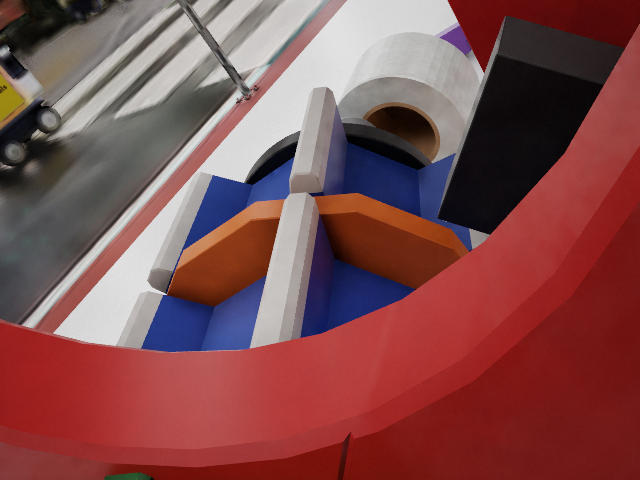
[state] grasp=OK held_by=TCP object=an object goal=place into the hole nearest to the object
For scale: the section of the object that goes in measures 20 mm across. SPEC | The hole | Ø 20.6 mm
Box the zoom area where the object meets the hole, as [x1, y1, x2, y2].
[200, 80, 500, 380]
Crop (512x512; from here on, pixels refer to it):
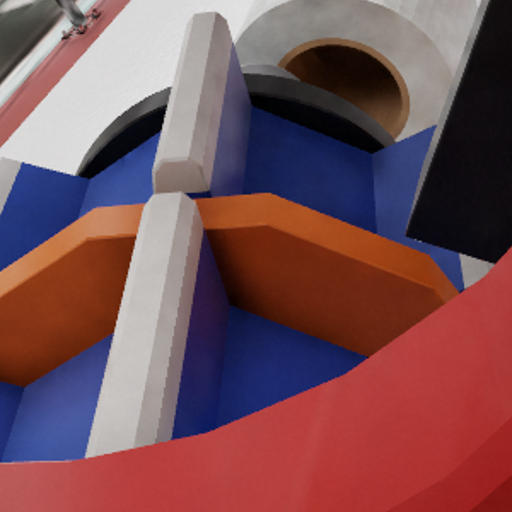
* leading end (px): (259, 111)
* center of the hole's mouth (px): (338, 99)
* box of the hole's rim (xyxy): [277, 44, 401, 151]
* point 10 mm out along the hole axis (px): (326, 135)
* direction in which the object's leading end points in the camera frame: [0.08, -0.55, 0.83]
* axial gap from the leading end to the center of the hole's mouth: 3.9 mm
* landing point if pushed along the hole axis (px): (264, 97)
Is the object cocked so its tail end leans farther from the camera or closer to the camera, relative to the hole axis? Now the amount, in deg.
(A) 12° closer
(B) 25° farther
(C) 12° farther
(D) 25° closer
A
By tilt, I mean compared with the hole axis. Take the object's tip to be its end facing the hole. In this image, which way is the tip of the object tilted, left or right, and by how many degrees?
Left, 8 degrees
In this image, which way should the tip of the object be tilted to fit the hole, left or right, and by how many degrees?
Right, 8 degrees
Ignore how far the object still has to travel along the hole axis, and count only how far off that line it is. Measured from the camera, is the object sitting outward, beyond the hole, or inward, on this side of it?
Outward
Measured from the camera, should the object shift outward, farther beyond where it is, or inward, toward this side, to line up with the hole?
Inward
